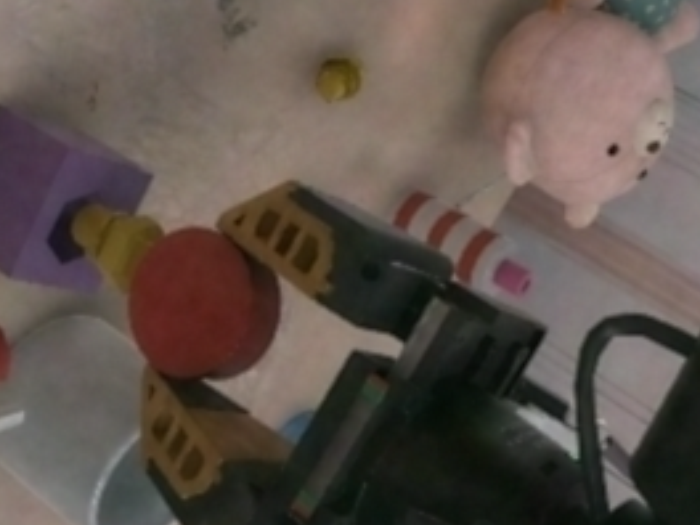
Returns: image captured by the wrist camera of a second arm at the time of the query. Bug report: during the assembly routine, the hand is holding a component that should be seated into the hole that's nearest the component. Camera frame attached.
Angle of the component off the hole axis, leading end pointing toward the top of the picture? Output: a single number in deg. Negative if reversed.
+1
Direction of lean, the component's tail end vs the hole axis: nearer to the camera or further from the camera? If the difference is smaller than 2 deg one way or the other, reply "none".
none
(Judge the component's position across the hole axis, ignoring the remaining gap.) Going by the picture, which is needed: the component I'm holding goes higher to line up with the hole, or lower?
lower
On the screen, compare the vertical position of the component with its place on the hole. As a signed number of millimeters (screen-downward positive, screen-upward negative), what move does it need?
+3.2 mm
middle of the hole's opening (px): [79, 228]
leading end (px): [86, 221]
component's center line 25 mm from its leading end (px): [133, 254]
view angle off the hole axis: 50 deg
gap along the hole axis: 1.8 mm
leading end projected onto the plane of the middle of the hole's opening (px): [83, 219]
